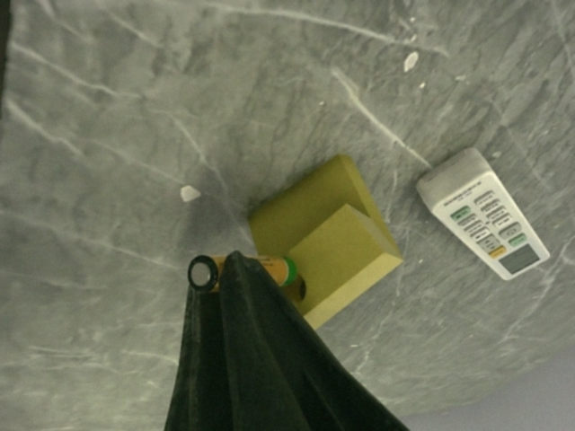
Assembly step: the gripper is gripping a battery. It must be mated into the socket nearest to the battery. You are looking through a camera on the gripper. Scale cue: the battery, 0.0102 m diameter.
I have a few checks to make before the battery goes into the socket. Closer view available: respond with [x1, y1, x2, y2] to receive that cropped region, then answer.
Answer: [250, 210, 370, 330]
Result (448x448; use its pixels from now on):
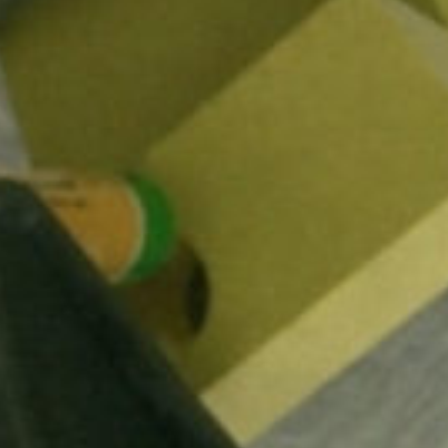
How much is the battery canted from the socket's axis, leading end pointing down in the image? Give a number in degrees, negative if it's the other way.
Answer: -5
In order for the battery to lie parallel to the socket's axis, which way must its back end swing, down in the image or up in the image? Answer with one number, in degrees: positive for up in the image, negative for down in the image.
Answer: +5
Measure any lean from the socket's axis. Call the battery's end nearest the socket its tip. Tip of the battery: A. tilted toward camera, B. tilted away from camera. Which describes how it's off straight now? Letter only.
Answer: A
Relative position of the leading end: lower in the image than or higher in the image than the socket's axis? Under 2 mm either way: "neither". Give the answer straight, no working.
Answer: Higher
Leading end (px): [135, 225]
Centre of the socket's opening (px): [143, 294]
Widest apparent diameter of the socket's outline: 144 px
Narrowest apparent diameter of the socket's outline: 129 px
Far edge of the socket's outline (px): [79, 287]
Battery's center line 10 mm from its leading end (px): [76, 227]
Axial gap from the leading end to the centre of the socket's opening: 2.4 mm
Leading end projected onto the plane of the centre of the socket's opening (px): [146, 226]
